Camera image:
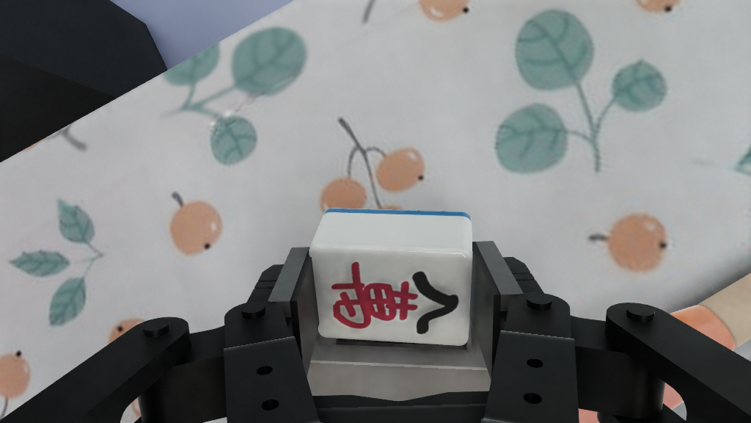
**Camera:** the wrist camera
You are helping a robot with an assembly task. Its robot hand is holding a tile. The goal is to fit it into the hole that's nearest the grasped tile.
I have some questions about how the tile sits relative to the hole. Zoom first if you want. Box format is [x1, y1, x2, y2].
[270, 103, 590, 423]
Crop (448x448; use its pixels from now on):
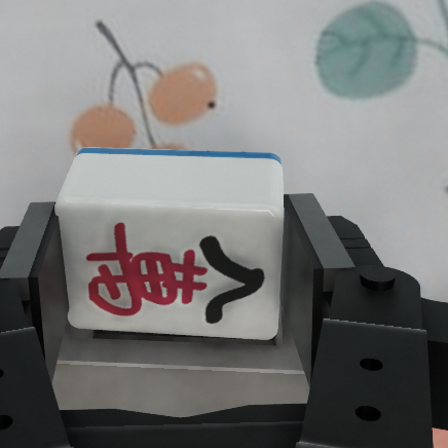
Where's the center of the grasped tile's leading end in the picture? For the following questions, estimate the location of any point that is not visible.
x=175, y=302
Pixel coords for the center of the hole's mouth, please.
x=177, y=305
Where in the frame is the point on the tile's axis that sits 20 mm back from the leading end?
x=173, y=226
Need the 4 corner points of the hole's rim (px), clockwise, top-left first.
x=87, y=270, x=278, y=275, x=283, y=345, x=68, y=337
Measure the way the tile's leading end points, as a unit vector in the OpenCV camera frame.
[0.04, 0.87, 0.49]
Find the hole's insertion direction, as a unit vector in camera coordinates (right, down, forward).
[0.05, 0.88, 0.48]
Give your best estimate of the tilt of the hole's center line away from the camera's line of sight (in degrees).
50.2
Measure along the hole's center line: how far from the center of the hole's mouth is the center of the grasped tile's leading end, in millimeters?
2 mm
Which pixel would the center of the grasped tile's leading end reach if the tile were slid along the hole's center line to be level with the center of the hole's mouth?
x=176, y=310
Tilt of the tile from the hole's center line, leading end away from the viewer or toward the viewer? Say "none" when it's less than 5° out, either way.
none
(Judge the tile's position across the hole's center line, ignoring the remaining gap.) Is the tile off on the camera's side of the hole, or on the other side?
the camera's side
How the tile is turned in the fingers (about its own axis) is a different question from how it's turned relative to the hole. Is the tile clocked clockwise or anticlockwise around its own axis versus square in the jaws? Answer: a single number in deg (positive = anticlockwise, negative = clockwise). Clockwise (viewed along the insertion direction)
-7.5
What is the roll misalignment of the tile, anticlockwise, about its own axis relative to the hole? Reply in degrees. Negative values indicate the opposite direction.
-1.5
